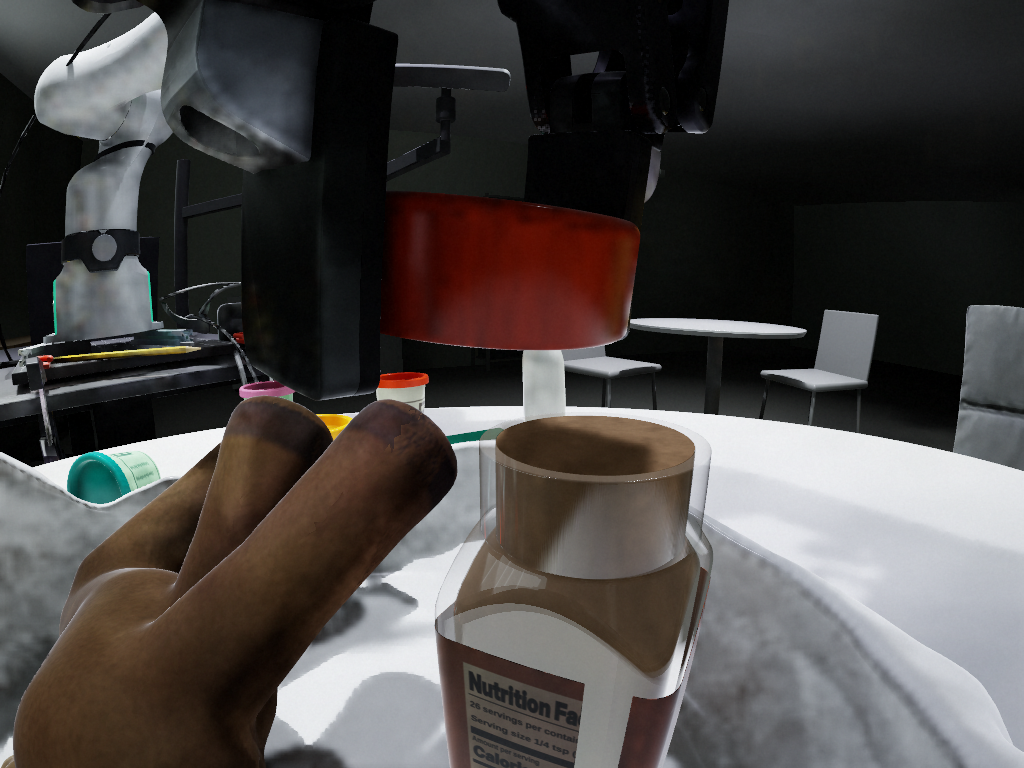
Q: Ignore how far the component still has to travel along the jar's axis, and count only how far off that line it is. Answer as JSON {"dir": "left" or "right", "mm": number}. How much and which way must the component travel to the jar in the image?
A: {"dir": "right", "mm": 19}

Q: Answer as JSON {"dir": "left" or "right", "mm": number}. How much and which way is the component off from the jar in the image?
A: {"dir": "left", "mm": 19}

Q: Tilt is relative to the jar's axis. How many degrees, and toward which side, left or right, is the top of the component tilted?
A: 7.4 degrees, right

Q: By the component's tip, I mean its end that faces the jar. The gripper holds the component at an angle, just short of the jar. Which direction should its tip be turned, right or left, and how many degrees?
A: Right, 7.4 degrees

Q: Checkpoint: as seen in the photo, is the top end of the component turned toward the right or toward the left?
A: right

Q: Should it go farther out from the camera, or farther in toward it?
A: Farther out from the camera, 6 mm.

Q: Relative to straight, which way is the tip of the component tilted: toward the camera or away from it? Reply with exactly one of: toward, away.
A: away
